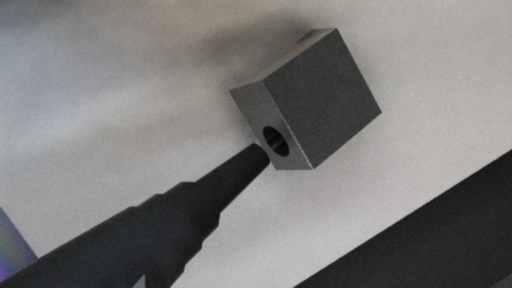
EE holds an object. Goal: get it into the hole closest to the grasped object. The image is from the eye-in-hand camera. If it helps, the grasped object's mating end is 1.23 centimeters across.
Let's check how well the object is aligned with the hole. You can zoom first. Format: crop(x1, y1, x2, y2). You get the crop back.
crop(150, 90, 290, 230)
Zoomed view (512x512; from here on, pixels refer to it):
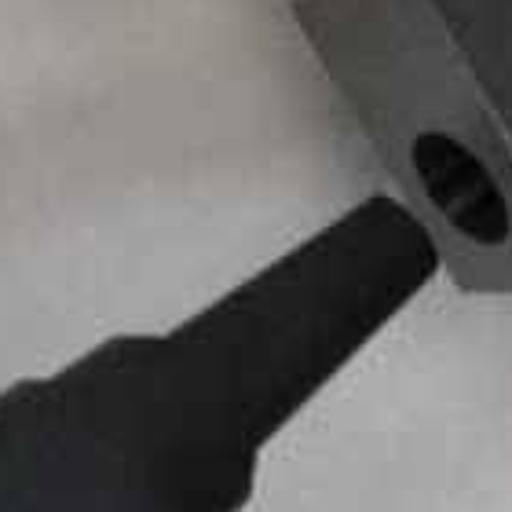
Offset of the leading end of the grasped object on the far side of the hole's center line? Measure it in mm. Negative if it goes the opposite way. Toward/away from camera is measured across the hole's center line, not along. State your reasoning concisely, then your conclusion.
Leading end at (403, 235), hole at (460, 188)
Gap along the axis ≈ 7.3 mm
Pushed straight in, it lands at (455, 194)
Its miss has a component of 7.9 px farther from the camera
Scale that way ≈ 4.44 px/mm
Offset = 7.9 / 4.44 = 1.8 mm
So: 1.8
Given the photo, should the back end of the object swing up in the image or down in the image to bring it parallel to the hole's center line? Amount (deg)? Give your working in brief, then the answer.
Leading end at (403, 235)
30 mm back along its center line: (175, 419)
If it were straight, that would be at (171, 414)
The difference has a component of 6.6 px down in the image
At about 10.73 px/mm, that's 6.6 / 10.73 = 0.6 mm
Its back end leans asin(0.6 / 30) = 1° that way, so its leading end points up in the image
So: up, 1 degree
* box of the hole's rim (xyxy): [413, 131, 509, 244]
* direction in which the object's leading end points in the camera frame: [0.71, -0.56, 0.42]
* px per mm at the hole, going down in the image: 10.0
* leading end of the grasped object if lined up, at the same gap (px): (407, 229)
